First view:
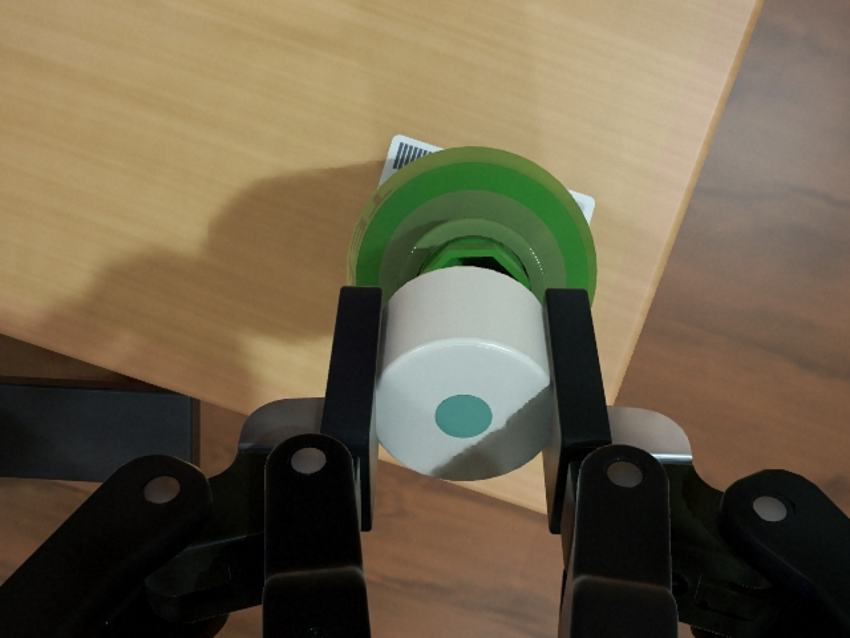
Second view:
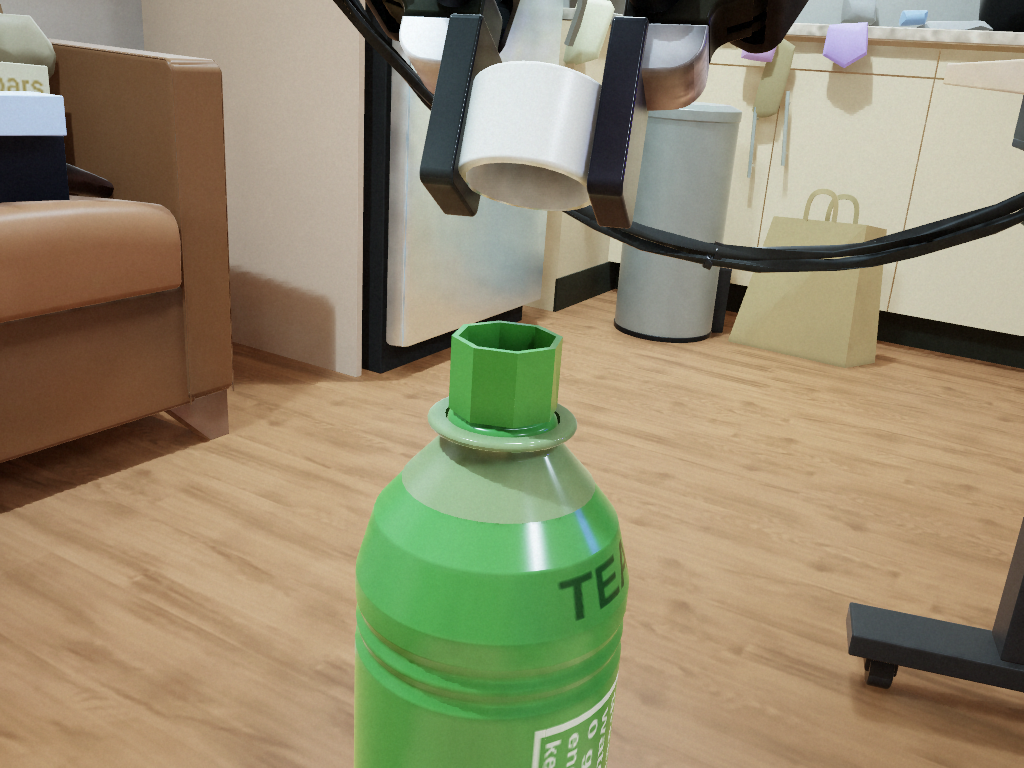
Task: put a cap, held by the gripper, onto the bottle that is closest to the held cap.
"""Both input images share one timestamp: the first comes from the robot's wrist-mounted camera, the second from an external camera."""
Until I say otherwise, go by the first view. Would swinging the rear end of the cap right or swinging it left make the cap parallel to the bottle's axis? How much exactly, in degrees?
0 deg
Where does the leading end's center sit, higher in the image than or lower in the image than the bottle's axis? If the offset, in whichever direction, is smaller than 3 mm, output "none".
none
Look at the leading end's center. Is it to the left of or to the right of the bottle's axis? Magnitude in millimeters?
2 mm left
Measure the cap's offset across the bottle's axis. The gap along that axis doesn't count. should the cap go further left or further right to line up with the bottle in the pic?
further right
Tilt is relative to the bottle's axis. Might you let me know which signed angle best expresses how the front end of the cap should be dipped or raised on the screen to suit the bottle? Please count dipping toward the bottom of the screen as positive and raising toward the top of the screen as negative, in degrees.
+27°
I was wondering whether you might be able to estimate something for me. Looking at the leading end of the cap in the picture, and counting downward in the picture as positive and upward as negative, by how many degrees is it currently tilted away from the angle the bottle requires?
-27°
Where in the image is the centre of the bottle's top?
[473, 306]
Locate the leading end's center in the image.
[463, 336]
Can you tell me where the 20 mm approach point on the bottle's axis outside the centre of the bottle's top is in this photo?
[474, 322]
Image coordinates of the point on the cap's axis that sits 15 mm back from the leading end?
[463, 393]
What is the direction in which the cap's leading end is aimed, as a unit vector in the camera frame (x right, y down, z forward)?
[0.03, -0.59, 0.80]
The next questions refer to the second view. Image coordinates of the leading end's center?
[527, 187]
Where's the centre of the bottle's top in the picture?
[507, 336]
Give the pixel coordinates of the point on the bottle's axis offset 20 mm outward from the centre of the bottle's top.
[513, 245]
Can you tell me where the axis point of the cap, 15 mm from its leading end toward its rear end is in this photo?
[539, 119]
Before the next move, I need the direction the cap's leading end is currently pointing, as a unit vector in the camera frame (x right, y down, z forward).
[-0.16, 0.98, -0.12]
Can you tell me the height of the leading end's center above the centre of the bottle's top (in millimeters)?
32
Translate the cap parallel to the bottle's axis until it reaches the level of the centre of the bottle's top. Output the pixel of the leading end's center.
[517, 336]
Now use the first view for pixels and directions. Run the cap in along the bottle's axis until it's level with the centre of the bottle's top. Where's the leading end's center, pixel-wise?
[463, 307]
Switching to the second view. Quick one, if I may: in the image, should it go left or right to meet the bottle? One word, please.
left
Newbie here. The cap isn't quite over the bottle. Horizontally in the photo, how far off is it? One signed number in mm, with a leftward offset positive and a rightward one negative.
-2 mm
